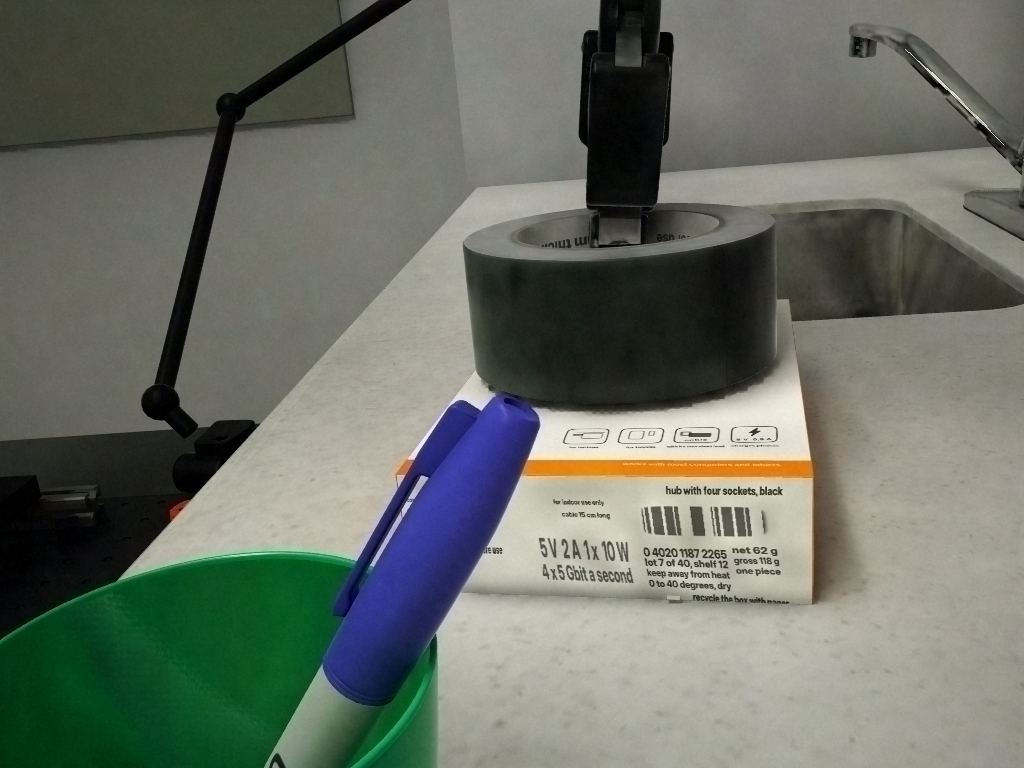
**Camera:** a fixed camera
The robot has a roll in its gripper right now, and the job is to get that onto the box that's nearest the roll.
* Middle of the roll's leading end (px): (623, 354)
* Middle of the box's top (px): (629, 369)
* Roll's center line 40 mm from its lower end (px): (617, 253)
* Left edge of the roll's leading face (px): (476, 362)
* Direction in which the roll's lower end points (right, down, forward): [0.09, 0.95, 0.31]
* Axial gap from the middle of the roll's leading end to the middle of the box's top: 3.1 mm
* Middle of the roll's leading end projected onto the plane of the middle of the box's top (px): (623, 361)
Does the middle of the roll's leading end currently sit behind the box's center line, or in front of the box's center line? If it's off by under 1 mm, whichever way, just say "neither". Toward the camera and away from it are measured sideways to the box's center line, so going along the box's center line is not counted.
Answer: Behind
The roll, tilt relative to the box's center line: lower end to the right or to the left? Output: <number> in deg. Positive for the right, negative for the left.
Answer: 0
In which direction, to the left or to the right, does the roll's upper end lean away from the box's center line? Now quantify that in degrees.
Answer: 0°
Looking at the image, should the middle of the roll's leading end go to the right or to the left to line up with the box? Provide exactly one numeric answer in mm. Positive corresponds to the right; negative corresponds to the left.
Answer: 2.0
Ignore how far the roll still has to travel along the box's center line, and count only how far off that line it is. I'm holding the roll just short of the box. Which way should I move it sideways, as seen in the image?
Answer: Right.
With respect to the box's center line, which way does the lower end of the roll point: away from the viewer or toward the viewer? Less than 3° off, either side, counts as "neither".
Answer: neither
